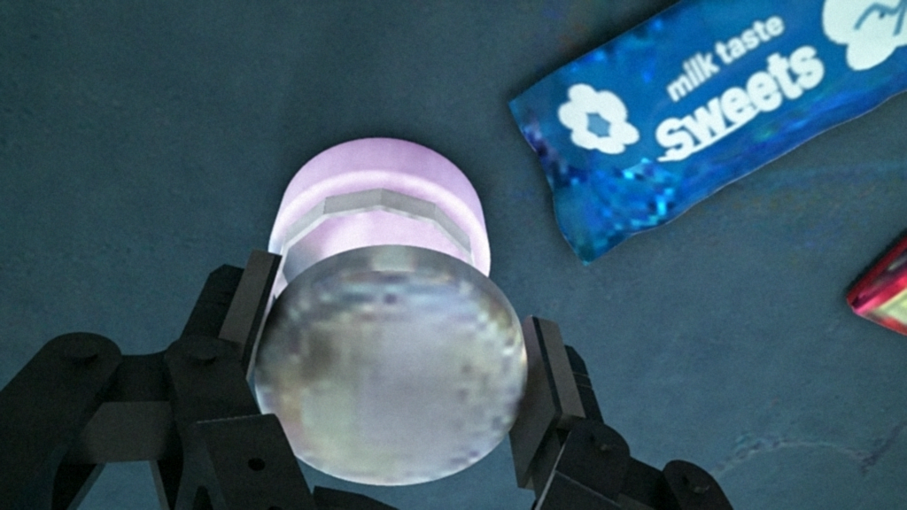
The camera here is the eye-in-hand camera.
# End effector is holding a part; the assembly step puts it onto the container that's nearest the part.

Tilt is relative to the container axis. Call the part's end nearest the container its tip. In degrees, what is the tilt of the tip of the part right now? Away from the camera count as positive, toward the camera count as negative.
+7°
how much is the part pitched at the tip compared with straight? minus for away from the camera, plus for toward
-7°
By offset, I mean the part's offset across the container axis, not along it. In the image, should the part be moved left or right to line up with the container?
Left
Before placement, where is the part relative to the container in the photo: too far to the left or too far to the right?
It's too far to the right.
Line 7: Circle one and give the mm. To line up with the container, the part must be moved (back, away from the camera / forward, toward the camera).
Back, away from the camera, 5.6 mm
